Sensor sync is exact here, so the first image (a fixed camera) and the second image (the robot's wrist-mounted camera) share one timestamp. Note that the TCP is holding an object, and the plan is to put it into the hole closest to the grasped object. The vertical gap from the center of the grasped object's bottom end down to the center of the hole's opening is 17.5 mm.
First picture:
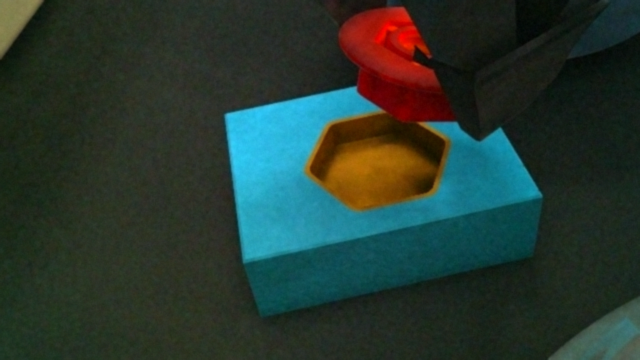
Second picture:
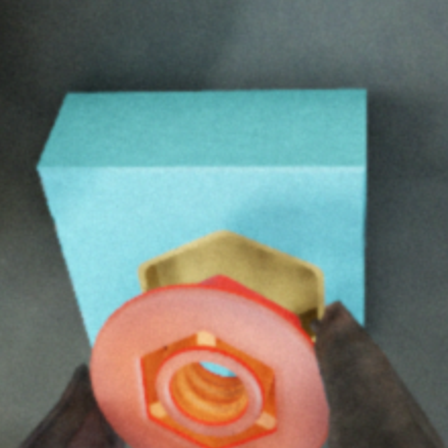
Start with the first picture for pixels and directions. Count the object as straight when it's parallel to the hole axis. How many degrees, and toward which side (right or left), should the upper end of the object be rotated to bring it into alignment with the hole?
13° to the left
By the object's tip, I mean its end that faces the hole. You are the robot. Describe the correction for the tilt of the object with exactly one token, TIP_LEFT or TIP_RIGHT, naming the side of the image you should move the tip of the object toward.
TIP_RIGHT
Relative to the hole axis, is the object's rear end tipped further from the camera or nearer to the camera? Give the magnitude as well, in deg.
8 deg further
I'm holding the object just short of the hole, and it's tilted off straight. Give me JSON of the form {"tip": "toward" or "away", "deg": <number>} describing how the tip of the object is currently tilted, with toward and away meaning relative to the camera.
{"tip": "toward", "deg": 8}
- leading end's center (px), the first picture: [416, 93]
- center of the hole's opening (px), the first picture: [377, 155]
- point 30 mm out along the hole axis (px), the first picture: [369, 49]
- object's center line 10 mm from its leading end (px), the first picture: [425, 51]
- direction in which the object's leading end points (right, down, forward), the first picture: [-0.11, 0.79, 0.60]
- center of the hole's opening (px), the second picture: [232, 303]
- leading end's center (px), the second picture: [226, 346]
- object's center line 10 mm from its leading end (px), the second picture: [211, 385]
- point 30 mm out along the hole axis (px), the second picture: [212, 446]
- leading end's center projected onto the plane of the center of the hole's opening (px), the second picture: [237, 266]
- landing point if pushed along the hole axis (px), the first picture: [417, 151]
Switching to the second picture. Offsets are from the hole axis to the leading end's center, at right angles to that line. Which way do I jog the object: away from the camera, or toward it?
away
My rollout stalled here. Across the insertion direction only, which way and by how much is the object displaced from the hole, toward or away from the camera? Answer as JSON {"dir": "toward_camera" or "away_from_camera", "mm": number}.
{"dir": "toward_camera", "mm": 9}
